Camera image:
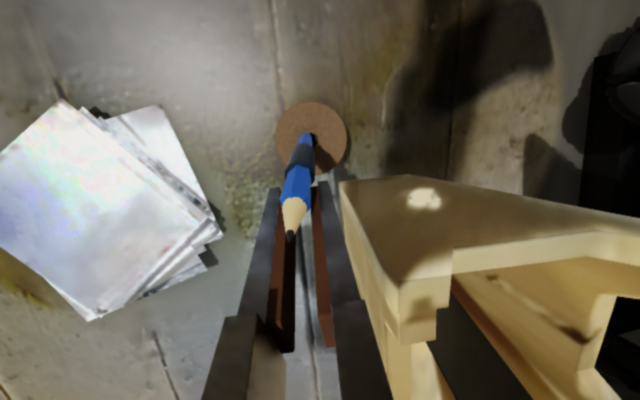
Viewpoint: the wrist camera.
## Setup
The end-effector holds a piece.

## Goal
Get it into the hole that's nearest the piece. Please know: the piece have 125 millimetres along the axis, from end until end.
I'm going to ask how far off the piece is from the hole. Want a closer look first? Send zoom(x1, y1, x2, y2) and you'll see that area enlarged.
zoom(260, 90, 360, 190)
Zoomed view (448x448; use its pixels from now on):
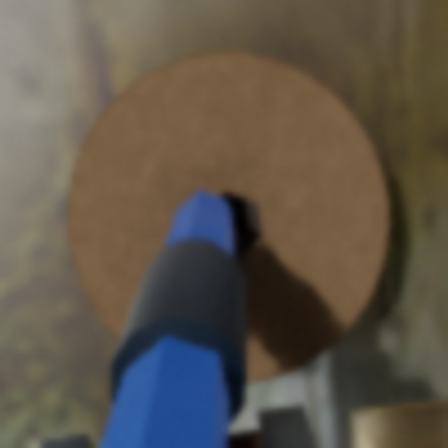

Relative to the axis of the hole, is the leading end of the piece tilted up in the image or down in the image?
up

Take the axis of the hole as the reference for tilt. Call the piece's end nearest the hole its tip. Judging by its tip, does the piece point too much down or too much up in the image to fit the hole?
up

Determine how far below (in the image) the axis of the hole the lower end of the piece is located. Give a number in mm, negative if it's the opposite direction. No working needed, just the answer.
-0.9

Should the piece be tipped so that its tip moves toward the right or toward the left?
Its tip should move toward the left.
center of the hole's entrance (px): [231, 225]
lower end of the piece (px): [205, 220]
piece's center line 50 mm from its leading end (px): [192, 299]
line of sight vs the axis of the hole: 5°

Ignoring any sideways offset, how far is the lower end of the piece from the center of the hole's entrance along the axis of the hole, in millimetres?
Unclear from nearly end-on: roughly 0 to 7 mm. A side view would help.
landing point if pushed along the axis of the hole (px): [204, 219]
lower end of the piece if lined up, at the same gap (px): [232, 226]
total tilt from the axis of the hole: 8°
